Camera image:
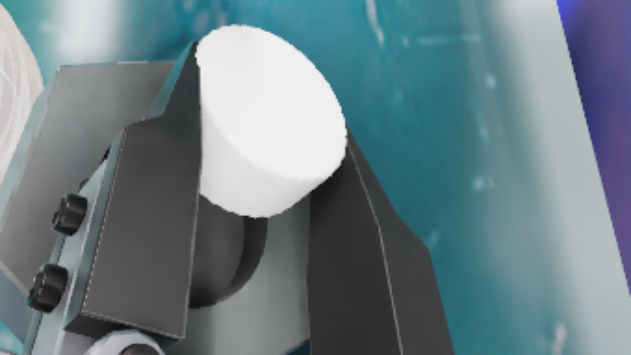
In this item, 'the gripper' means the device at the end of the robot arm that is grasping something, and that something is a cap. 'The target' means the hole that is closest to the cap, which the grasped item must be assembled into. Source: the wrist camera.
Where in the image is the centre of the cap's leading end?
(236, 134)

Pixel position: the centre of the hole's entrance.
(188, 201)

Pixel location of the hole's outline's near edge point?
(111, 258)

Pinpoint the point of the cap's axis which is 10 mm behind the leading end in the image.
(262, 108)

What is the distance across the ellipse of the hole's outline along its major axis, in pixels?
200

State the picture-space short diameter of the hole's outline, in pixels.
167

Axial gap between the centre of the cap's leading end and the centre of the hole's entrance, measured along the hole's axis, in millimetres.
8.4 mm

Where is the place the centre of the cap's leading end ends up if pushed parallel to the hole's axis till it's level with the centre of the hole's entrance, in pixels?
(215, 150)

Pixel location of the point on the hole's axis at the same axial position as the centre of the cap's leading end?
(210, 187)

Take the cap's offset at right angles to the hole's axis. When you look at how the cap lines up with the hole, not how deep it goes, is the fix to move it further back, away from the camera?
No

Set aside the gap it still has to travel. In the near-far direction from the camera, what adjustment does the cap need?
Move it nearer the camera.

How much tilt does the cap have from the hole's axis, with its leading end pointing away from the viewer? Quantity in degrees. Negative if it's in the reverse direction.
-5

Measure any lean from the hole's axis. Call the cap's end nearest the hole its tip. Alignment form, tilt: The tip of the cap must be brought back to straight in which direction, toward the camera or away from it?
The tip must be brought back 5° away from the camera.

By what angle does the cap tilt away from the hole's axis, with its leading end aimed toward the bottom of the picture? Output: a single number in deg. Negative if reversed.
+6

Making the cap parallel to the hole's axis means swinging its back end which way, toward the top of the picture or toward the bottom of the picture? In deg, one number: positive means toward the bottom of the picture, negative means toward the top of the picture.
+6

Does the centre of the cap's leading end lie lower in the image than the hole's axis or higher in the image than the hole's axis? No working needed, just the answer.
Higher

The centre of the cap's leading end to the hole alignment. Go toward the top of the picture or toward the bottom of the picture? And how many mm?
5.6 mm down
